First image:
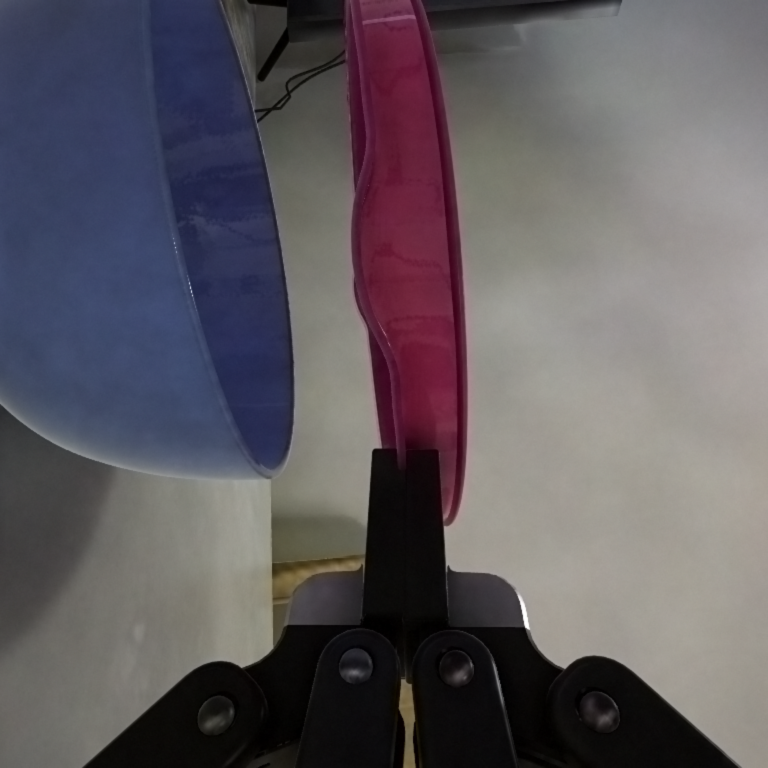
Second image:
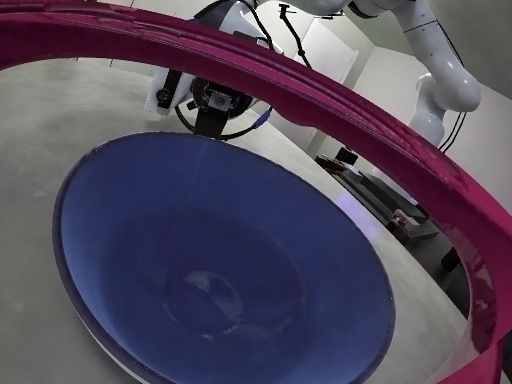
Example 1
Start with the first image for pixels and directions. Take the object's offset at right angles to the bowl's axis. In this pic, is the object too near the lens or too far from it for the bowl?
Too far
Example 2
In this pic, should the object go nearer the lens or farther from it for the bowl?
Nearer
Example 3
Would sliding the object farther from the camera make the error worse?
Yes
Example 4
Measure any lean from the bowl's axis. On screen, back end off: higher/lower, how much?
Lower, 1.5°
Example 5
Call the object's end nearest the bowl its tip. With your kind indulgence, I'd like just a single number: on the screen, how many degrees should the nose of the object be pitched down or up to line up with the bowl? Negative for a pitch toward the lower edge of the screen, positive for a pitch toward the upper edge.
-1.5°
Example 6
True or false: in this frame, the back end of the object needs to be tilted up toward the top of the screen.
True
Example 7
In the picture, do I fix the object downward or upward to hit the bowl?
Fix it upward in the picture.
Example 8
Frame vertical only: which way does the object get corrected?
Toward the top
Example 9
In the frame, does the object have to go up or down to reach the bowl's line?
It has to go up in the frame.
